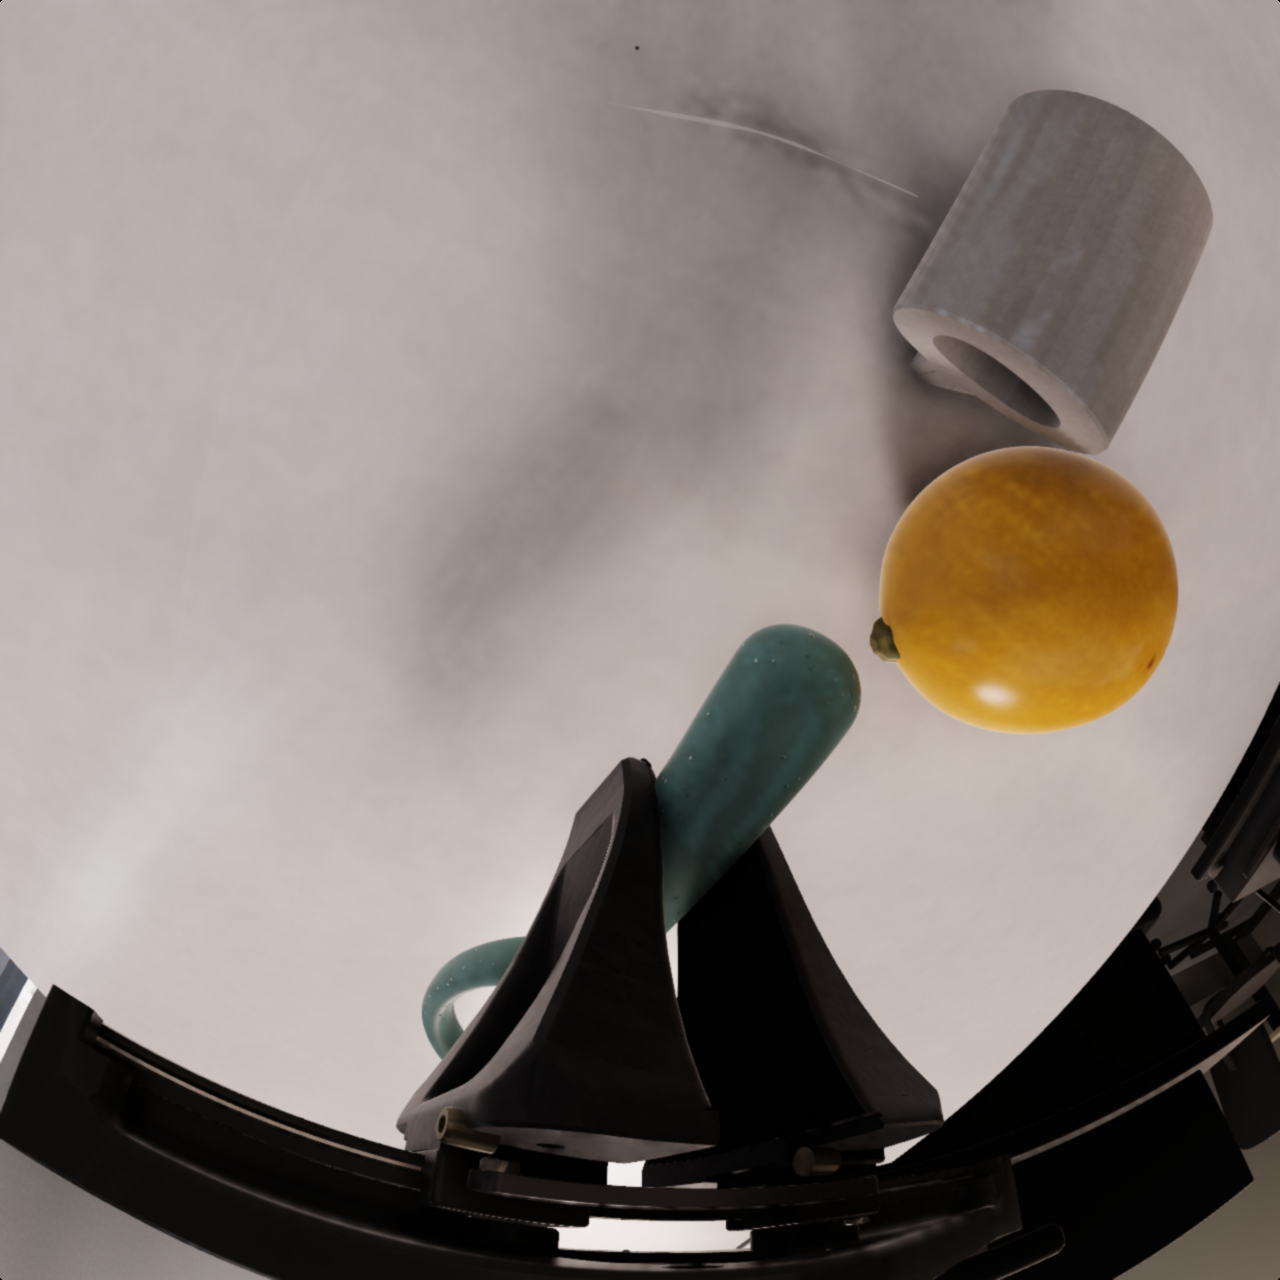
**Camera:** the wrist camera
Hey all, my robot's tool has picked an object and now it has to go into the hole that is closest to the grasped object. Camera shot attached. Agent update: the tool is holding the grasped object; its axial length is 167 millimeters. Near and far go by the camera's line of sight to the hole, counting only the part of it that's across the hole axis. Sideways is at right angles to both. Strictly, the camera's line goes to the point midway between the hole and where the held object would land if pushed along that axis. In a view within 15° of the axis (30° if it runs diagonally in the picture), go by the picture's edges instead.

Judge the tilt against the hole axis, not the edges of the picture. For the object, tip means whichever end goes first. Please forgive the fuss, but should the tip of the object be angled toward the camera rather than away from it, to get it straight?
Yes

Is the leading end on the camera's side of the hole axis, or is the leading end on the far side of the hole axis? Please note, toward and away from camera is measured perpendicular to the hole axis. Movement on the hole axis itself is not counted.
Camera's side

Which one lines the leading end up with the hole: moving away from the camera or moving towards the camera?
Away

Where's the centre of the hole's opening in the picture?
(998, 382)

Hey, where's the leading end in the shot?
(830, 640)

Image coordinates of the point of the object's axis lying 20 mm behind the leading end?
(762, 731)

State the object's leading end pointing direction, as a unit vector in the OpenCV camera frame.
[0.51, -0.79, -0.33]

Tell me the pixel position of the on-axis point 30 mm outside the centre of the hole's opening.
(905, 533)

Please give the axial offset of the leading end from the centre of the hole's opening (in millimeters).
51

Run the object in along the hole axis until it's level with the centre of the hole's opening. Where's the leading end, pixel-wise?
(998, 376)

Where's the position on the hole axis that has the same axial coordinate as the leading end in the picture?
(835, 638)
